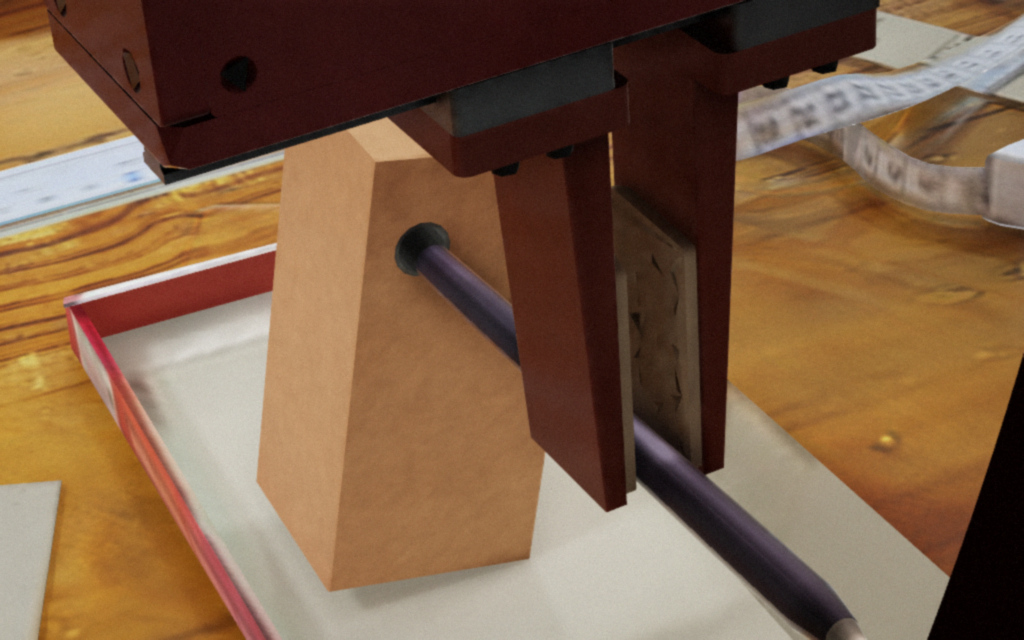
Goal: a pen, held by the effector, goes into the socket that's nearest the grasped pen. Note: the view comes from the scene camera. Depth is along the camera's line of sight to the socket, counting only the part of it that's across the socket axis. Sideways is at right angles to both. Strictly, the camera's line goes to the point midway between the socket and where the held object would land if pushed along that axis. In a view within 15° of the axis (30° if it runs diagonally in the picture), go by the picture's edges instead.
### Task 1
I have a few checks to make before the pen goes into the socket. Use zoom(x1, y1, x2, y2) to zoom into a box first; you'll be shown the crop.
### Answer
zoom(320, 190, 490, 360)
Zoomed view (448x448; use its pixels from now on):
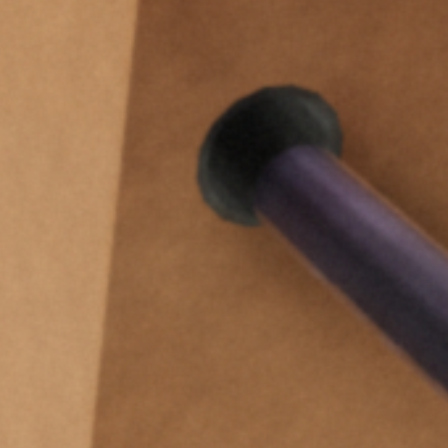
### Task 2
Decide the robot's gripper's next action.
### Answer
Tilt the pen's tail end 4 degrees left, pivoting on its leading end. Move the pen 2 mm closer to the camera. Then push it straight in.
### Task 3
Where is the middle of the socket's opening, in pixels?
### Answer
(270, 156)
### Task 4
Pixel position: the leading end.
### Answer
(290, 183)
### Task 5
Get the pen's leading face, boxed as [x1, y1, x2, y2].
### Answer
[244, 137, 335, 228]
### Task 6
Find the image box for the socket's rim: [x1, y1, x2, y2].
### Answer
[206, 95, 333, 216]
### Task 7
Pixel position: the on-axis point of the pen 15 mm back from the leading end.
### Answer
(396, 279)
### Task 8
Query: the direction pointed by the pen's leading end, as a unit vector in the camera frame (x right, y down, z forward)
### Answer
[-0.48, -0.43, 0.77]
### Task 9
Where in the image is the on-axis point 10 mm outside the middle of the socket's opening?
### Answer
(331, 226)
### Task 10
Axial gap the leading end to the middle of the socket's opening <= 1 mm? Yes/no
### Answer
Yes
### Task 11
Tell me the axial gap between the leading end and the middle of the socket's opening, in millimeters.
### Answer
1
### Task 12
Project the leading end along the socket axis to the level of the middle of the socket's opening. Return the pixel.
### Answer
(286, 178)
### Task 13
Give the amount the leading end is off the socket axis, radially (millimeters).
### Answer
2
